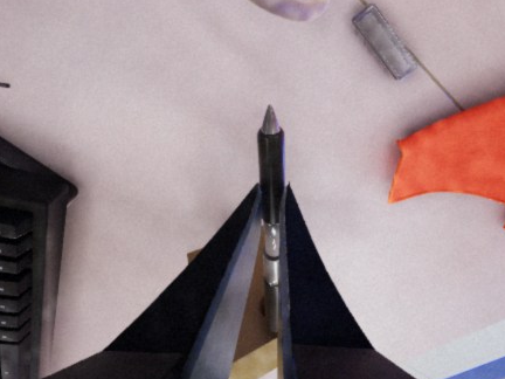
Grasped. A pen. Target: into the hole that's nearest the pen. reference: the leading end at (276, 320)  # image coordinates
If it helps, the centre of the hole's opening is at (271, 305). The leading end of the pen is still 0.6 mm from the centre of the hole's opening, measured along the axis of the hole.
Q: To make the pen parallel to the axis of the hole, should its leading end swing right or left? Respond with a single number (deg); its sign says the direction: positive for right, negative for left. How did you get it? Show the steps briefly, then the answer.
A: Leading end at (276, 320)
50 mm back along its center line: (274, 260)
If it were straight, that would be at (275, 260)
The difference has a component of 1.1 px left
At about 2.15 px/mm, that's 1.1 / 2.15 = 0.5 mm
Its tail end leans asin(0.5 / 50) = 1° that way, so its leading end points right
=> -1
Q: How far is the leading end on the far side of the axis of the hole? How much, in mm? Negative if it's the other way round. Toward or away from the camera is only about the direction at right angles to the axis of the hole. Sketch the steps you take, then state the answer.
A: Leading end at (276, 320), hole at (271, 305)
Gap along the axis ≈ 0.6 mm
Pushed straight in, it lands at (276, 321)
Its miss has a component of 16.4 px to the near side
Scale that way ≈ 2.02 px/mm
Offset = 16.4 / 2.02 = 8.1 mm
=> -8.1
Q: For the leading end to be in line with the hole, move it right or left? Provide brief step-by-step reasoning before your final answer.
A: Leading end at (276, 320), hole at (271, 305)
Gap along the axis ≈ 0.6 mm
Pushed straight in, it lands at (276, 321)
Its miss has a component of 5.1 px right
Scale that way ≈ 1.79 px/mm
Offset = 5.1 / 1.79 = 2.8 mm
=> left
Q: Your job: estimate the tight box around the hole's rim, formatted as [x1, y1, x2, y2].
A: [260, 293, 282, 317]
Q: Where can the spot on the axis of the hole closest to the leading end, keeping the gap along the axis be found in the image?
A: (271, 304)
